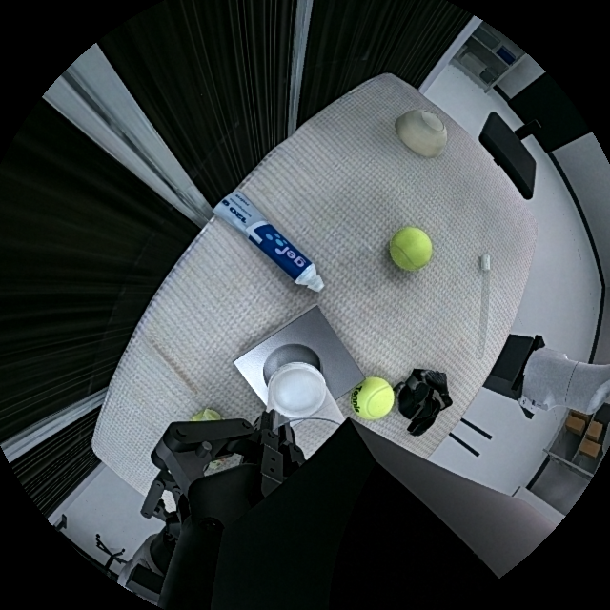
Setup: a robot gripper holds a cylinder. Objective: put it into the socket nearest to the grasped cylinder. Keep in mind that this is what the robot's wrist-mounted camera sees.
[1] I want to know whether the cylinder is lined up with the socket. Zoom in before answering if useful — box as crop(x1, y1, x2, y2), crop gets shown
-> crop(220, 270, 420, 470)
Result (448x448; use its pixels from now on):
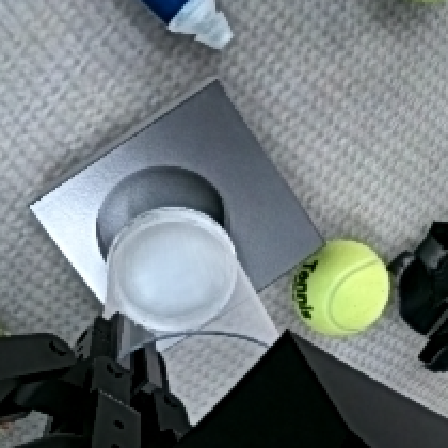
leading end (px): (171,267)
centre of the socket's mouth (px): (163,231)
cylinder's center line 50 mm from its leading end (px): (178,305)
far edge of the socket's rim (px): (174,291)
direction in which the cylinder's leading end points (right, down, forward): [-0.10, -0.04, 0.99]
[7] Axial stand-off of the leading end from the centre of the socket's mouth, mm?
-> Hard to tell at this size: probably 0 to 5 mm. A closer look would help.
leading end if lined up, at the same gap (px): (164,232)
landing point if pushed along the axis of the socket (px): (171,267)
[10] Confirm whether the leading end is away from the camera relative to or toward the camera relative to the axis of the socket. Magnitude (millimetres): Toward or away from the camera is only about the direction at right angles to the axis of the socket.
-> away, 23.1 mm
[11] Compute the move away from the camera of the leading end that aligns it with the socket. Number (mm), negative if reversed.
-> -23.1
